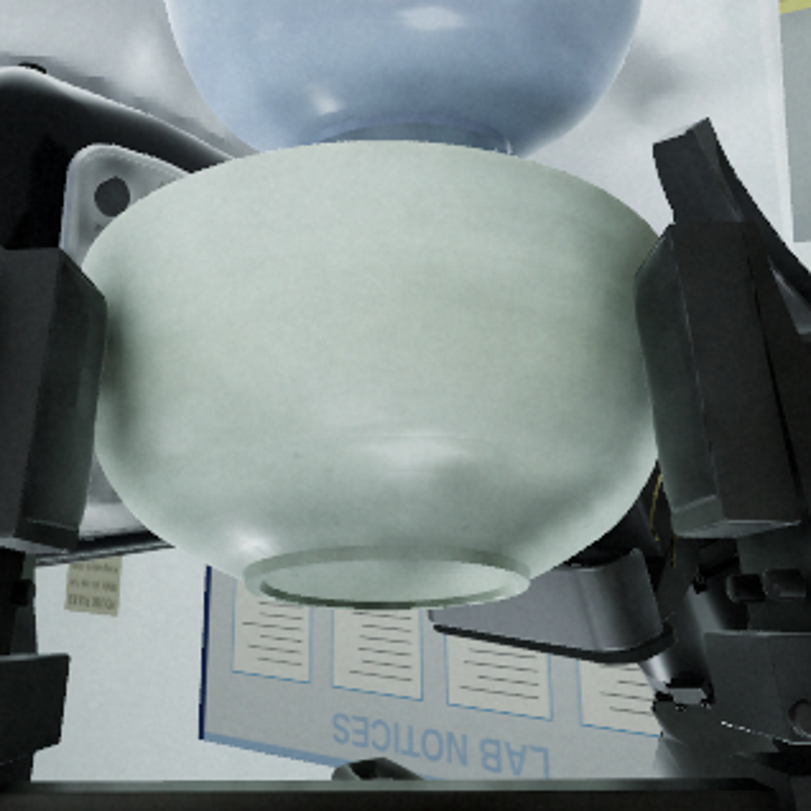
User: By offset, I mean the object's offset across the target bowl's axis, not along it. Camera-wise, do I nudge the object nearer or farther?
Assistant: farther
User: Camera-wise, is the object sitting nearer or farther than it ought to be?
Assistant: nearer
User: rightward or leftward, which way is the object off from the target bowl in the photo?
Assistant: leftward
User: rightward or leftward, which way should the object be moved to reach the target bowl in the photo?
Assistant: rightward
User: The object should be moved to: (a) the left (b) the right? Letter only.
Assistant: b
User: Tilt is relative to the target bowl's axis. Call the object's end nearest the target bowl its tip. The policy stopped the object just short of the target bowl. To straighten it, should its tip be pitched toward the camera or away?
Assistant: Its tip should be pitched toward the camera.
